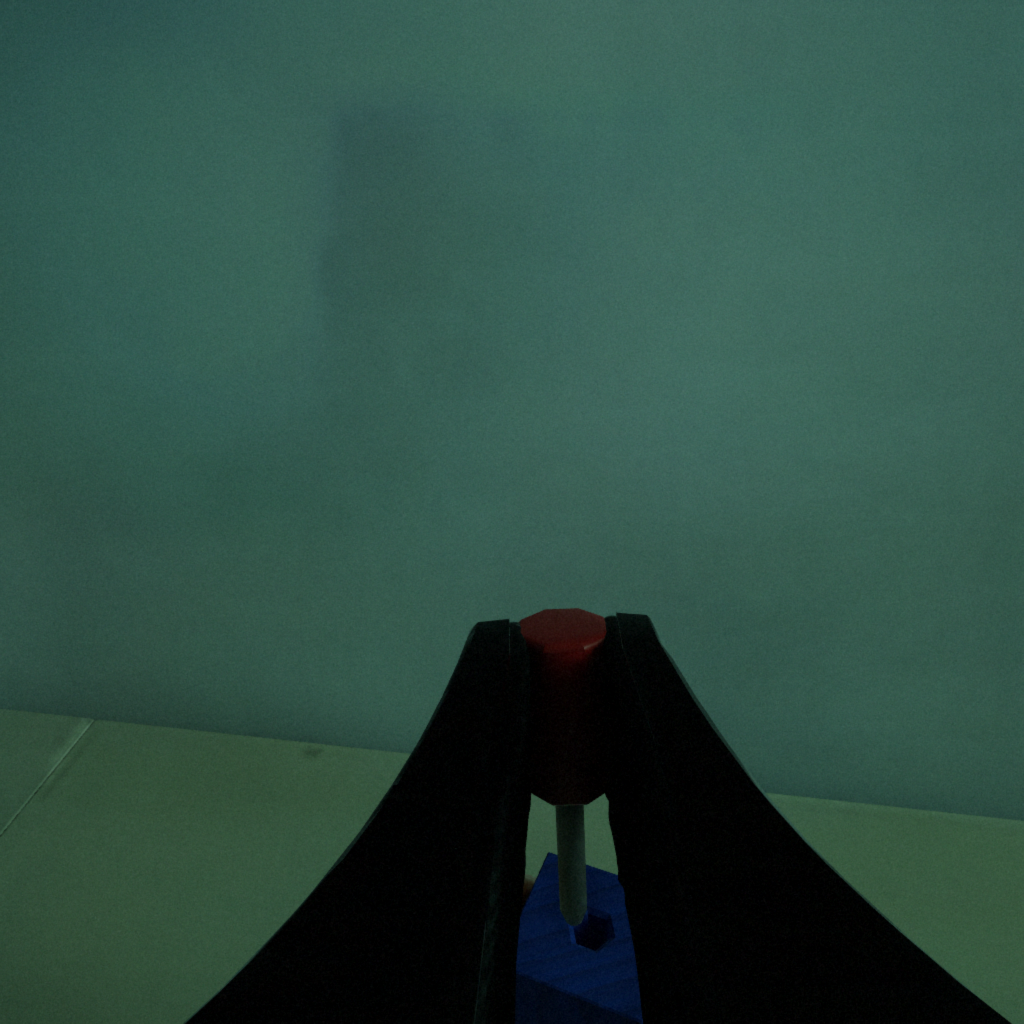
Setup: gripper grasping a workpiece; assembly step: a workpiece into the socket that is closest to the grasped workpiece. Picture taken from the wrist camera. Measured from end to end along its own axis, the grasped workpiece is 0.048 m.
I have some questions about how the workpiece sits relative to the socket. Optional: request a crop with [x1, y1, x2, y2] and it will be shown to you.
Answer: [350, 664, 710, 1024]
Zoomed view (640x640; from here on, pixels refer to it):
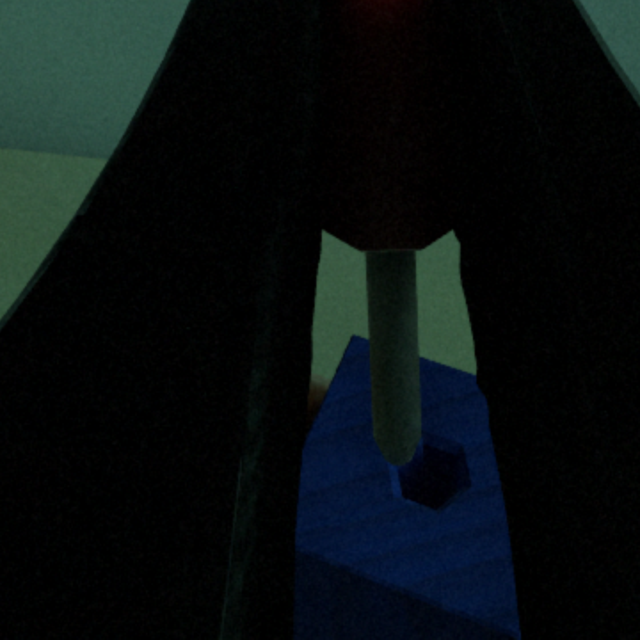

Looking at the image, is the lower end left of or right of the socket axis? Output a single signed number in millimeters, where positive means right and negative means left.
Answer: -2.7

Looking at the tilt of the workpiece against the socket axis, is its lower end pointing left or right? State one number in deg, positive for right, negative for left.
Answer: -1

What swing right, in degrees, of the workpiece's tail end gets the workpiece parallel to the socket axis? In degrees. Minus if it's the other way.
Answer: -1

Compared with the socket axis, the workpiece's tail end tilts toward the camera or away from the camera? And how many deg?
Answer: Away, 17°

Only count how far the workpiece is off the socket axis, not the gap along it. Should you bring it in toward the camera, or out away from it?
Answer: Out away from it

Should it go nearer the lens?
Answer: No

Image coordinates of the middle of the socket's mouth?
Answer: [429, 470]

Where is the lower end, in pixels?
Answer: [398, 458]

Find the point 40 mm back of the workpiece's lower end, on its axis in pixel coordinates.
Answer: [381, 26]

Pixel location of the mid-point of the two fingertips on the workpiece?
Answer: [382, 17]

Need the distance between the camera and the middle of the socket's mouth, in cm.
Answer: 15.4 cm

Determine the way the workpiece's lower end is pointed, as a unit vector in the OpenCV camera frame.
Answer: [0.05, 0.96, 0.27]

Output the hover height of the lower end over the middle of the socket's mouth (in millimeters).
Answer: 13.0 mm

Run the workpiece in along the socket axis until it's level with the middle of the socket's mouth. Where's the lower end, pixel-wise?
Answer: [404, 542]

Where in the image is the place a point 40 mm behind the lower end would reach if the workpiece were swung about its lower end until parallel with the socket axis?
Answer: [373, 127]
